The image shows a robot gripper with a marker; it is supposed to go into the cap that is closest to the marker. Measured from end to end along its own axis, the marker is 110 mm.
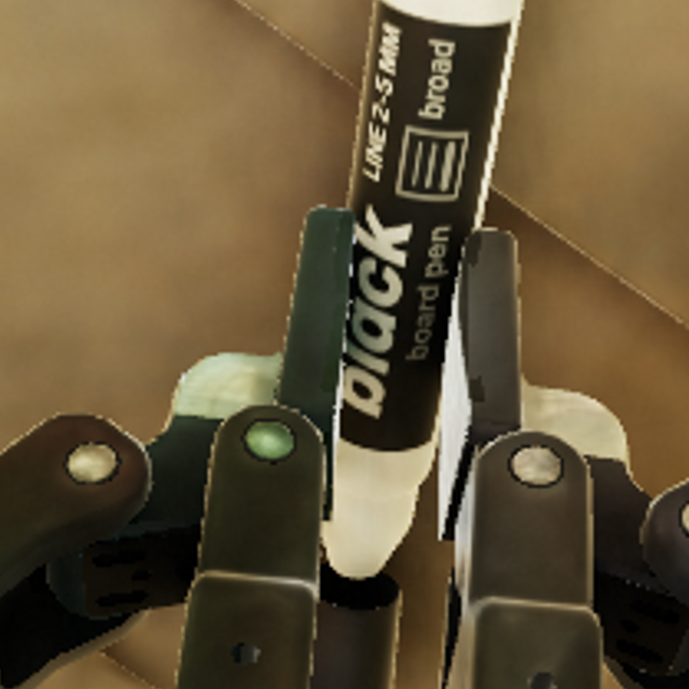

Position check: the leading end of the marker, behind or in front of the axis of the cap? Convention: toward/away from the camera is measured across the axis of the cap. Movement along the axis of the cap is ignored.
Behind
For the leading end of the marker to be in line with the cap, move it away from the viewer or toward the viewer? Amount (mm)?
2.0 mm toward
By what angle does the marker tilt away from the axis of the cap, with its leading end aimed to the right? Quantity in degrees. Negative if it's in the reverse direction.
0
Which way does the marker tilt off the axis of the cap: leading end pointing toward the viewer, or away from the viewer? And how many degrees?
14° away
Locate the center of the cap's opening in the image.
(351, 586)
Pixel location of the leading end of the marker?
(355, 561)
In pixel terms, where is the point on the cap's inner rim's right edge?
(399, 594)
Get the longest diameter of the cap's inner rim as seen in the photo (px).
97
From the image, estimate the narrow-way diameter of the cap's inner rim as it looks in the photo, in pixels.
45
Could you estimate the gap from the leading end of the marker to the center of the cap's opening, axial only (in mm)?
3.6
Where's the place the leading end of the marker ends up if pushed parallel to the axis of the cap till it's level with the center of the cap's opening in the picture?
(352, 580)
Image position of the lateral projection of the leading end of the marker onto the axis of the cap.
(354, 567)
